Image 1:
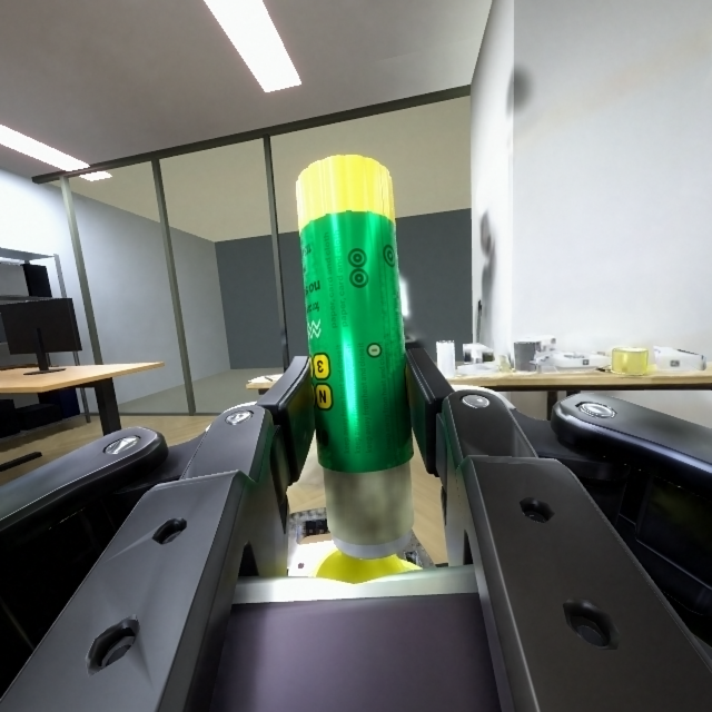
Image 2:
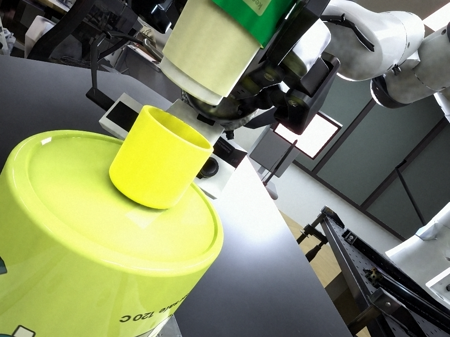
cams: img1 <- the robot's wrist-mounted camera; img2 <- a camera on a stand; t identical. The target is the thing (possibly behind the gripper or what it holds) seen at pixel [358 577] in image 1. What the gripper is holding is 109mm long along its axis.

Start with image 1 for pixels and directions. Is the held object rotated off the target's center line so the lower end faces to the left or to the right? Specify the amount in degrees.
1° right
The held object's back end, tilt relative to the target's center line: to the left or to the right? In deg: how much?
1° left
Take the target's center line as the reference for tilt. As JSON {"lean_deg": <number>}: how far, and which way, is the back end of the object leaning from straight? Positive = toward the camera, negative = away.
{"lean_deg": -9}
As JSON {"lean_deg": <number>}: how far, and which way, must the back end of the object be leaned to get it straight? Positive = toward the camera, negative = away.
{"lean_deg": 9}
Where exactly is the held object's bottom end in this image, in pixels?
(371, 533)
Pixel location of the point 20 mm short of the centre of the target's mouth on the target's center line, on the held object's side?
(353, 520)
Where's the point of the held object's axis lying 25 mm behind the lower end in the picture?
(365, 453)
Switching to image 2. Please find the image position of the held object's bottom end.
(189, 86)
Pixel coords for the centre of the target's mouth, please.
(180, 128)
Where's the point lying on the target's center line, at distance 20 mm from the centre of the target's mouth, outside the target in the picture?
(208, 83)
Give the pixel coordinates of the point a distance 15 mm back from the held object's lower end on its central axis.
(211, 48)
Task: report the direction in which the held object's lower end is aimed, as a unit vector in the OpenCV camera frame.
[-0.57, 0.73, 0.37]
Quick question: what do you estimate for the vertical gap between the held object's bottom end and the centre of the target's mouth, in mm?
15
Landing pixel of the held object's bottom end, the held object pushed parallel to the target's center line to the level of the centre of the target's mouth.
(169, 120)
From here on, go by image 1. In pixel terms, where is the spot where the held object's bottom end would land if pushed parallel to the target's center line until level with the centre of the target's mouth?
(374, 576)
